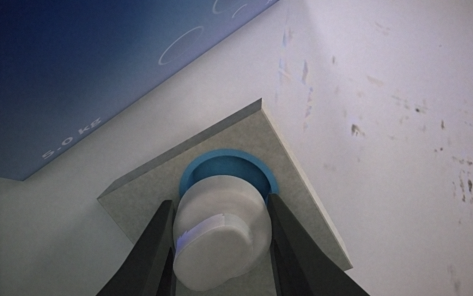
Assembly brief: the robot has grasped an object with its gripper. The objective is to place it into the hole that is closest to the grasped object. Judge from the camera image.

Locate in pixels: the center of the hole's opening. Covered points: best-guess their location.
(228, 195)

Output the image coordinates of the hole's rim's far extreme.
(220, 230)

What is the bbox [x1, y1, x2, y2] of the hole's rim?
[185, 155, 272, 232]

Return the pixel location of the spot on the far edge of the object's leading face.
(214, 256)

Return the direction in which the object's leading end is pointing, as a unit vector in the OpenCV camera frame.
[-0.06, -0.24, 0.97]

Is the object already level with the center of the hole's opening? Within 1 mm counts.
no

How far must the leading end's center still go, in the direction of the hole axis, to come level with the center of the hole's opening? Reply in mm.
13 mm

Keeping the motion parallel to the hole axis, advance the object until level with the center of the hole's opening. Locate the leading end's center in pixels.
(226, 199)

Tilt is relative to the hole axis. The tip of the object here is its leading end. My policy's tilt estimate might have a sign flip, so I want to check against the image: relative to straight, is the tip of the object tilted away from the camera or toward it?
The tip is tilted away from the camera.

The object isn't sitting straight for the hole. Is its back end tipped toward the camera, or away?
Toward

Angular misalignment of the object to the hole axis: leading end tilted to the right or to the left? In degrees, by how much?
left, 7°

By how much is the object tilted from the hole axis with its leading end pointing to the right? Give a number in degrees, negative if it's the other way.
-7

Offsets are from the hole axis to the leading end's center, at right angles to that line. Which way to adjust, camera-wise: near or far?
Near.

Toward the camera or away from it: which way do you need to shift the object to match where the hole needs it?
Toward
